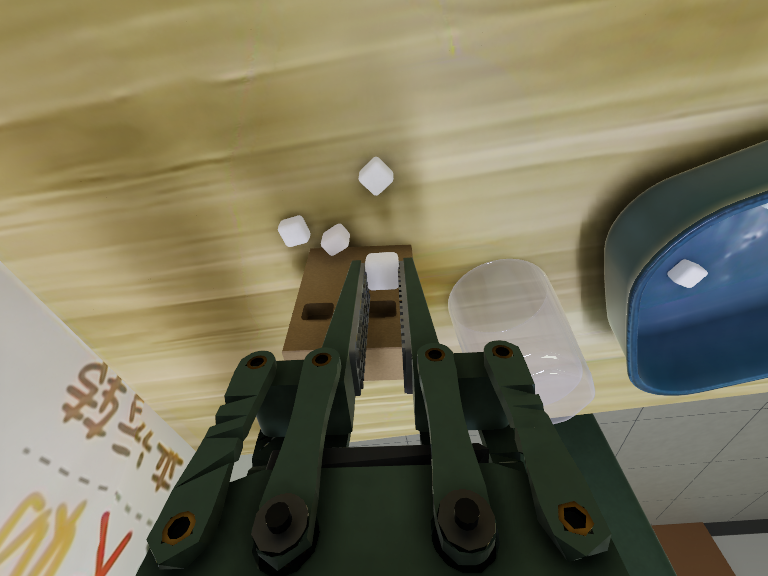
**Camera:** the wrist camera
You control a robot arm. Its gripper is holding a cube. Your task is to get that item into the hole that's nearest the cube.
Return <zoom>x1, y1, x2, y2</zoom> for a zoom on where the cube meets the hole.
<zoom>300, 230, 440, 370</zoom>
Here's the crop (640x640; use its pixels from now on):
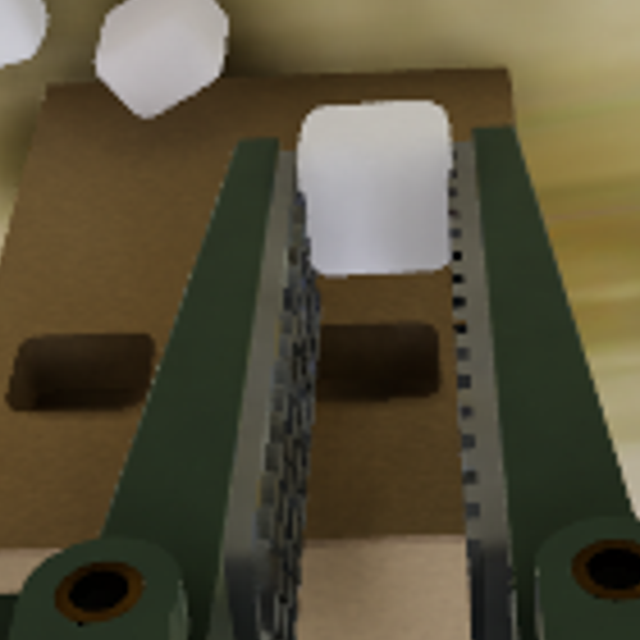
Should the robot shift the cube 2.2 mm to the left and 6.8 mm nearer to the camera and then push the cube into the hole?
No. That move goes the wrong way. Tilt the cube's tail end 9 degrees nearer to the camera, pivoting on its leading end. Shift the cube 2.2 mm to the left and 6.8 mm further from the camera. Then guide it straight in.
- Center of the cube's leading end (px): (382, 253)
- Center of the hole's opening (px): (369, 360)
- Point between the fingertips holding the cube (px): (381, 240)
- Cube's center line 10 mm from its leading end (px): (376, 173)
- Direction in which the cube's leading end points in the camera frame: [0.07, 0.86, 0.50]
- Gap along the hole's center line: 22.5 mm
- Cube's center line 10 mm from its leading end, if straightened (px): (378, 180)
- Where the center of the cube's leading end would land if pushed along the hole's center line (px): (389, 398)
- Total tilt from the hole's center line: 9 degrees
